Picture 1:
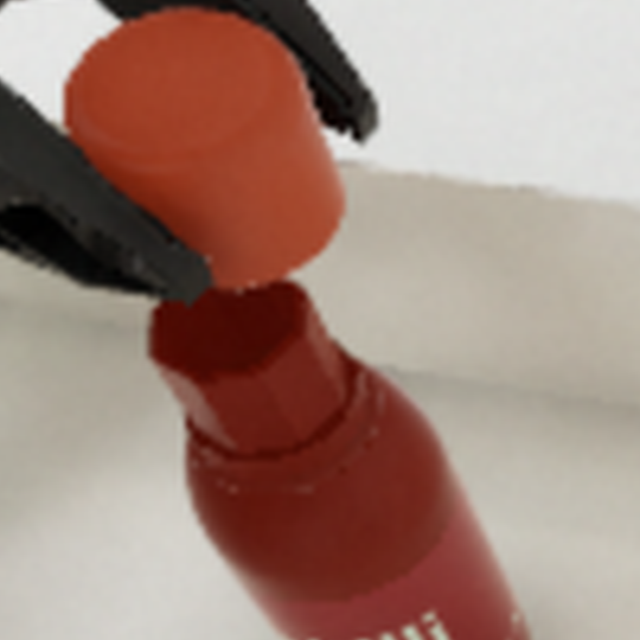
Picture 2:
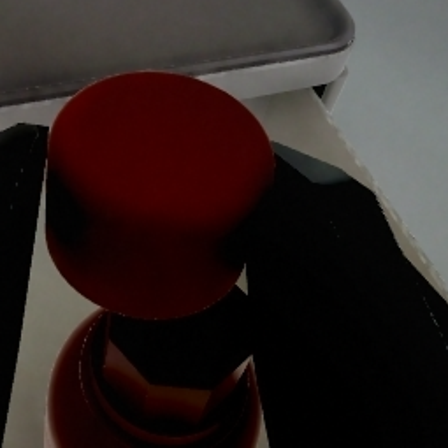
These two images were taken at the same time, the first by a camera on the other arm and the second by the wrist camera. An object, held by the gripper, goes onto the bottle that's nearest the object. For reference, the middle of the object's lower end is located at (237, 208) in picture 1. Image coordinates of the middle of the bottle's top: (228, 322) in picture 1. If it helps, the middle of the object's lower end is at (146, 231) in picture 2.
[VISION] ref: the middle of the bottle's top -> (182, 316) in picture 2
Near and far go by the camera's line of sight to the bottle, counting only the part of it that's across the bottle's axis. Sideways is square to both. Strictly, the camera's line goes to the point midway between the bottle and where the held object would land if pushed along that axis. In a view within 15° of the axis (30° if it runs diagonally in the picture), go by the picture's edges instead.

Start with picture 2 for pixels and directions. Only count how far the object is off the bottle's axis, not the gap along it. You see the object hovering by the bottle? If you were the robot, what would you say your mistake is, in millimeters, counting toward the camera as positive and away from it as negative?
-3 mm
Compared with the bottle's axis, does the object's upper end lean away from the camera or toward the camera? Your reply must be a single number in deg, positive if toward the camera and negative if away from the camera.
-5
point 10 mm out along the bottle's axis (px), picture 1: (196, 269)
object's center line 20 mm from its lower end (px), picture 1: (177, 84)
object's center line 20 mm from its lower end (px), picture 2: (164, 137)
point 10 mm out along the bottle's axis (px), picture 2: (192, 286)
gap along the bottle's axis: 17 mm
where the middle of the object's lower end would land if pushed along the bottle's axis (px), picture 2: (134, 287)
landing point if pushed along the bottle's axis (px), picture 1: (286, 300)
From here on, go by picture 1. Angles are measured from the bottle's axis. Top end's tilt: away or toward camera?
toward
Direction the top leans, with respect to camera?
Toward the camera.
